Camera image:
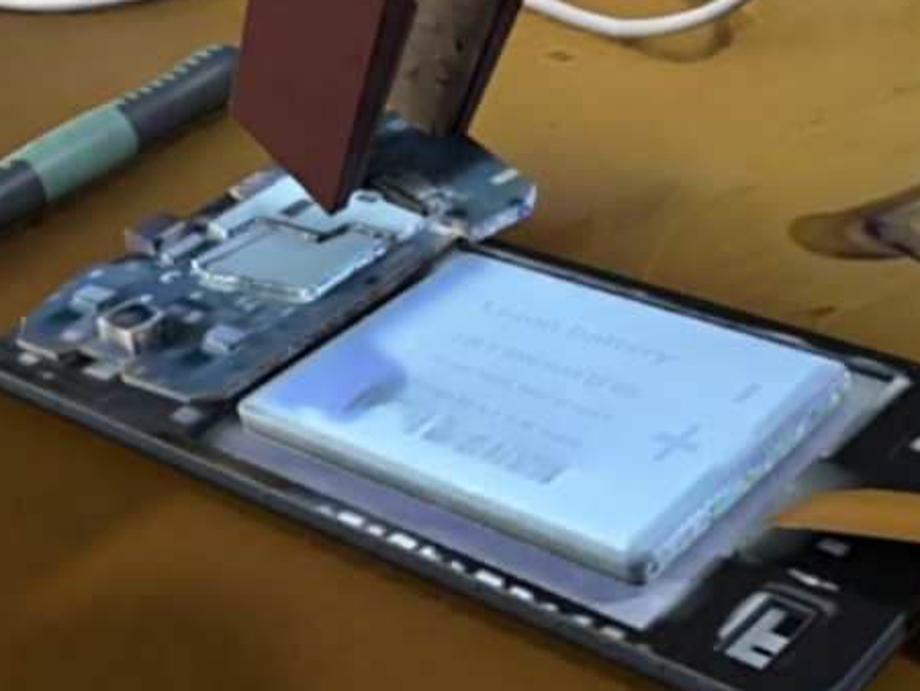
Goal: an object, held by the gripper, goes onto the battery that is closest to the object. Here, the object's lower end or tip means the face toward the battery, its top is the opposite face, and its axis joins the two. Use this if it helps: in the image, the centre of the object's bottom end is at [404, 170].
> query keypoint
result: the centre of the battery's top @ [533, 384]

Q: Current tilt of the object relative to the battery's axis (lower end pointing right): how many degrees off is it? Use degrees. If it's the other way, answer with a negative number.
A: -1.0
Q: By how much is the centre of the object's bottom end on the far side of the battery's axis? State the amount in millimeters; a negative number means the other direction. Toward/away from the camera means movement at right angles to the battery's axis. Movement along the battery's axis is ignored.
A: 17
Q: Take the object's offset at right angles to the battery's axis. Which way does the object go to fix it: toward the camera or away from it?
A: Toward the camera, 17 mm.
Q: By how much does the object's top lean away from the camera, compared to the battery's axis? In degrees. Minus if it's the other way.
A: -0.6
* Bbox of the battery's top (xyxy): [229, 243, 855, 568]
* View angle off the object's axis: 62.4°
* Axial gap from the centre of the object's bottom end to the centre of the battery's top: 29 mm
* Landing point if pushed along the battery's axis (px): [429, 336]
